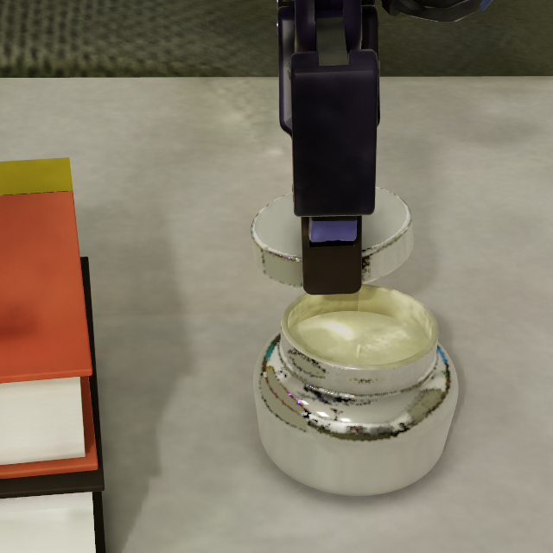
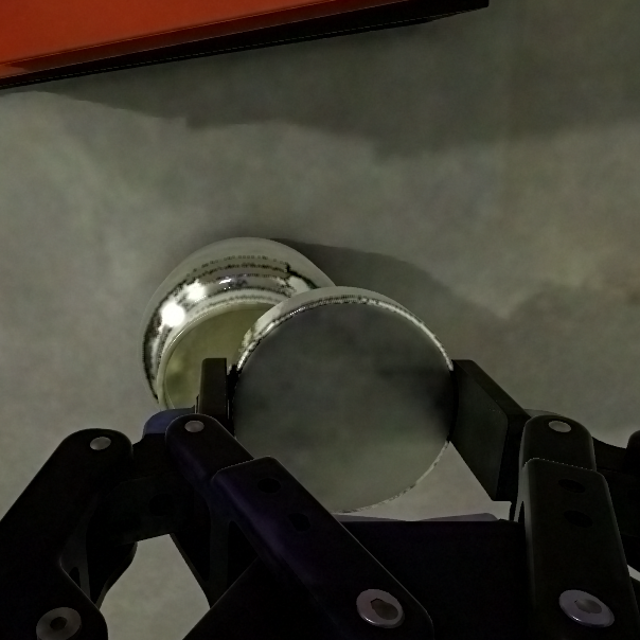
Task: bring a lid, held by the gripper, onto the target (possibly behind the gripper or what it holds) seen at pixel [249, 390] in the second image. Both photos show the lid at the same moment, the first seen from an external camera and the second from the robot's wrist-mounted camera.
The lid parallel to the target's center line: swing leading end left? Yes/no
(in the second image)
no

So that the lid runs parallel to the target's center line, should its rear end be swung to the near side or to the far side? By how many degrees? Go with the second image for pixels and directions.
8° to the far side

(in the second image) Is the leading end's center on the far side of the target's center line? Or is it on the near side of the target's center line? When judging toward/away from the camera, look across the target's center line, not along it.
near side

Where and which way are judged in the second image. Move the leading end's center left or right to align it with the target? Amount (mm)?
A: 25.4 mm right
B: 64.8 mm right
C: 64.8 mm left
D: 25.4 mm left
D

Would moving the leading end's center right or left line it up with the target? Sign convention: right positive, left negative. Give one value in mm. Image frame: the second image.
-25.4

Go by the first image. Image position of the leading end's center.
(333, 248)

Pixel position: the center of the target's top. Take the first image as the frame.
(359, 322)

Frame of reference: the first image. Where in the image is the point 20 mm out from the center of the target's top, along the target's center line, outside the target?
(363, 278)

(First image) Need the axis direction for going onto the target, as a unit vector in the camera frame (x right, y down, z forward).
[-0.03, 0.86, 0.51]

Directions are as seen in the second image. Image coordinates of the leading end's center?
(334, 393)

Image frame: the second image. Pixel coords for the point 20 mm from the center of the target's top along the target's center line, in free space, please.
(251, 423)

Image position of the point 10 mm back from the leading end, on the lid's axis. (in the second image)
(341, 406)

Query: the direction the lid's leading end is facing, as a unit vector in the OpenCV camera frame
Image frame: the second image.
[-0.02, -0.24, 0.97]

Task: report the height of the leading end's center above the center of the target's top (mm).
19.6

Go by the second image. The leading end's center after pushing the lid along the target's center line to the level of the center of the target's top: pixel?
(324, 362)

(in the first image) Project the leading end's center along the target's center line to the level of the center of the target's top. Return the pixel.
(330, 290)

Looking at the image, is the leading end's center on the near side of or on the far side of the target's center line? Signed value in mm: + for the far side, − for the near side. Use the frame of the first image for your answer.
22.8
